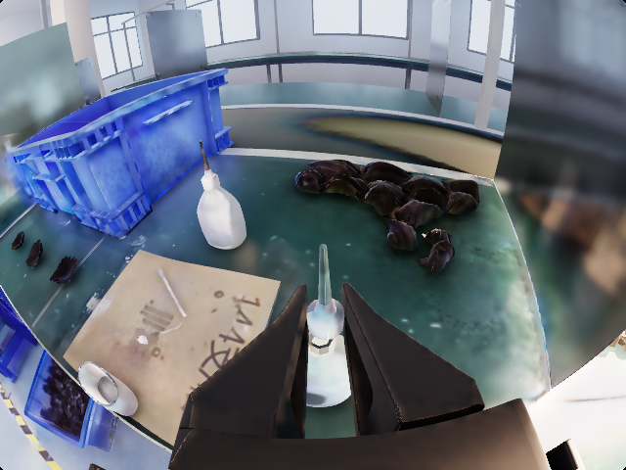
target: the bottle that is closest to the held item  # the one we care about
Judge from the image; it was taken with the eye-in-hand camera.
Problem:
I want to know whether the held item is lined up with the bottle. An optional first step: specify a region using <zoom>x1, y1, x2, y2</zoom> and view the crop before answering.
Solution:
<zoom>280, 260, 390, 370</zoom>
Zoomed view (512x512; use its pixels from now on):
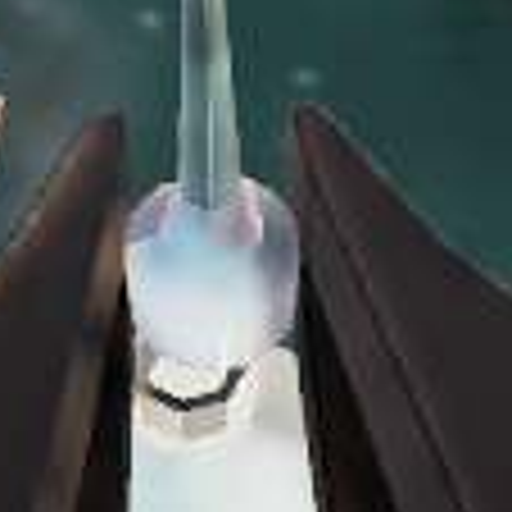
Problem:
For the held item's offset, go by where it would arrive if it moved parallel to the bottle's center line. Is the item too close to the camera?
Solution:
No.
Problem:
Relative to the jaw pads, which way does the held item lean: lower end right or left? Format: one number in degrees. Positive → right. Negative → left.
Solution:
+1
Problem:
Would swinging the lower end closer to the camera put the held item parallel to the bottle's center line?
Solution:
No
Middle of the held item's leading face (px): [213, 298]
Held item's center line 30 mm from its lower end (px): [206, 95]
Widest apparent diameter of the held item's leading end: 171 px
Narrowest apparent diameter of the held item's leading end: 144 px
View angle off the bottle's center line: 27 degrees
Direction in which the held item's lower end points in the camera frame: [0.05, 0.77, 0.64]
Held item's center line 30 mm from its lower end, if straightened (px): [216, 105]
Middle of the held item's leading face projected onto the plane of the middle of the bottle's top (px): [212, 333]
